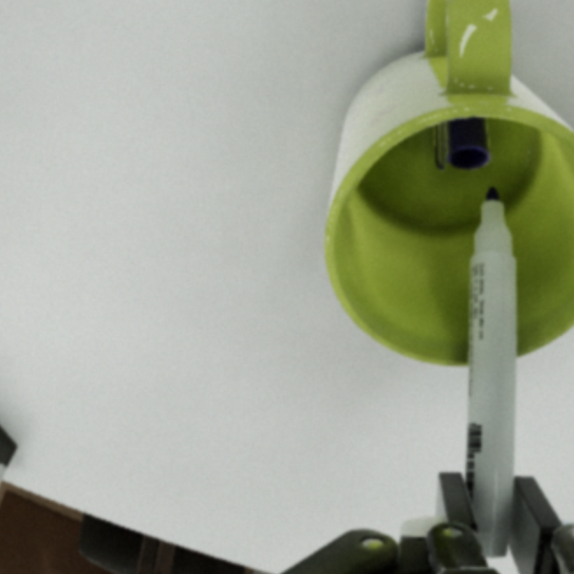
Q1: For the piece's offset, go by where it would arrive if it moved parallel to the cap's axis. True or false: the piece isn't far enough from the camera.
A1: False

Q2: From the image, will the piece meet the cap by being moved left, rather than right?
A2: Yes

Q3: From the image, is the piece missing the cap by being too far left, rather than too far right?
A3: No

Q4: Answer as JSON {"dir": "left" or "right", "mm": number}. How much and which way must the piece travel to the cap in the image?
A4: {"dir": "left", "mm": 7.2}

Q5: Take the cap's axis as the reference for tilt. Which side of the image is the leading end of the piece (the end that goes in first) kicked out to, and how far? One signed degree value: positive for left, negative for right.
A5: -4°
